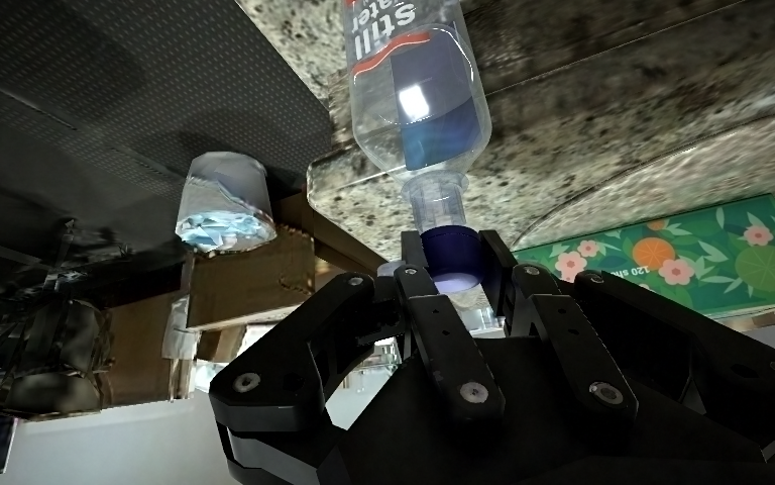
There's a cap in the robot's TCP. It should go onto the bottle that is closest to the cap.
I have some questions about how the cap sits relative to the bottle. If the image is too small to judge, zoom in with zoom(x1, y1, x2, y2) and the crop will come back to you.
zoom(380, 180, 500, 300)
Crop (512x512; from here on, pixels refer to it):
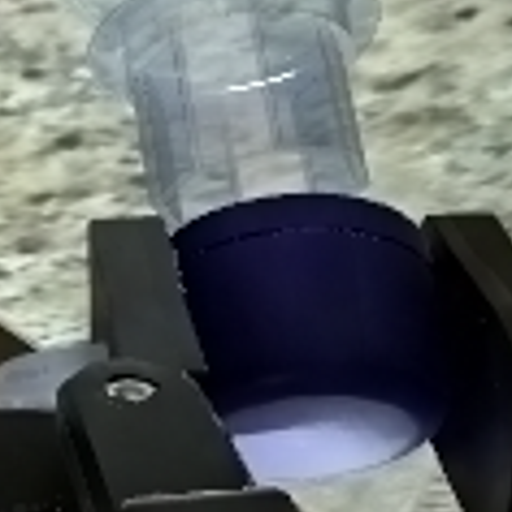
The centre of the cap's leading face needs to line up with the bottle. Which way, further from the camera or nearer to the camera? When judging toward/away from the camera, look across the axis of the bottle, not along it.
Nearer
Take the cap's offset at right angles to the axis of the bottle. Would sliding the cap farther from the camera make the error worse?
Yes
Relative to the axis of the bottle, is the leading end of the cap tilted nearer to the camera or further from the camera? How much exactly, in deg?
Further, 7°
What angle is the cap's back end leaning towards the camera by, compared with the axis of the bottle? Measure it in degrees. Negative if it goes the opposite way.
7
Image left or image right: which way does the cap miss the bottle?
Image right
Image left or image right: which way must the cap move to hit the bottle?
Image left
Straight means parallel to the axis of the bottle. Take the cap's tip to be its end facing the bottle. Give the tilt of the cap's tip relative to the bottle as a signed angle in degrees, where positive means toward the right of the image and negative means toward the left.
+4°
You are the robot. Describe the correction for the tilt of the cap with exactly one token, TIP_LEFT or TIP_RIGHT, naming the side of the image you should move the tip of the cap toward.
TIP_LEFT
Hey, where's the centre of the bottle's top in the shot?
[260, 195]
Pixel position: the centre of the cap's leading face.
[288, 261]
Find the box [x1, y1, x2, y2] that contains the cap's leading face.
[151, 191, 428, 322]
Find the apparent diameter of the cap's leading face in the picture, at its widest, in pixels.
278 px
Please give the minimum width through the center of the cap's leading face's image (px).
129 px
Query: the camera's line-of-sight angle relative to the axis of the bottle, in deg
66°
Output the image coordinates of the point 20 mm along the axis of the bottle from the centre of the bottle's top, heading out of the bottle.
[292, 370]
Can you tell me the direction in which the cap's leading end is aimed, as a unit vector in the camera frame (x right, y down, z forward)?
[-0.01, -0.88, 0.48]
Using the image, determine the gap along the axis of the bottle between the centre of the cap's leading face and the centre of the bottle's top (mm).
7.1 mm
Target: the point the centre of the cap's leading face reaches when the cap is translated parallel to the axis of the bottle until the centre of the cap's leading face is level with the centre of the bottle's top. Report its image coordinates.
[277, 202]
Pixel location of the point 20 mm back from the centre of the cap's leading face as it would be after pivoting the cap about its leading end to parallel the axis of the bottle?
[321, 440]
